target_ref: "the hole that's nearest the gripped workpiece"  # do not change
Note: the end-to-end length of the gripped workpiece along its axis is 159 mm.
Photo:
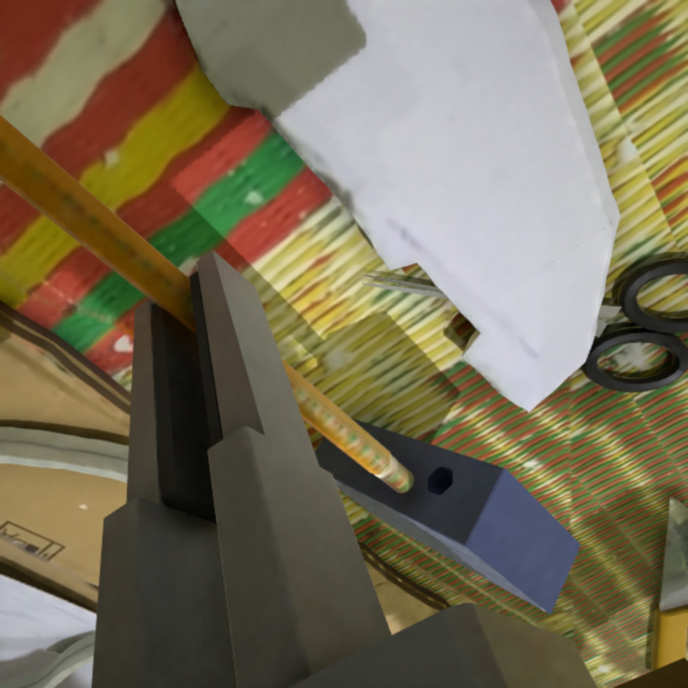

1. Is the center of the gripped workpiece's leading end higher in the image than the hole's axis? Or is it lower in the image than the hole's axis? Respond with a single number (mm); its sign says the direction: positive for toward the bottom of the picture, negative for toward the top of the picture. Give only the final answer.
7.0

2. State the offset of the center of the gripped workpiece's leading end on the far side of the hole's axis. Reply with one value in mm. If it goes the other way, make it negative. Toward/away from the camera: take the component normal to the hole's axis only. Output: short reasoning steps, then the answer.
Leading end at [405, 483], hole at [440, 480]
Gap along the axis ≈ 3.5 mm
Pushed straight in, it lands at [412, 488]
Its miss has a component of 16.6 px to the far side
Scale that way ≈ 2.59 px/mm
Offset = 16.6 / 2.59 = 6.4 mm
Answer: 6.4

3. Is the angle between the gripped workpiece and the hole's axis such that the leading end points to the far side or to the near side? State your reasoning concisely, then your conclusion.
Leading end at [405, 483]
50 mm back along its center line: [296, 393]
If it were straight, that would be at [288, 386]
The difference has a component of 10.2 px to the near side
At about 2.03 px/mm, that's 10.2 / 2.03 = 5.0 mm
Its rear end leans asin(5.0 / 50) = 6° that way, so its leading end points to the far side
Answer: far side

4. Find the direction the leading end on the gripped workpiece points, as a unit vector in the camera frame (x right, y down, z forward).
[0.58, 0.57, 0.58]
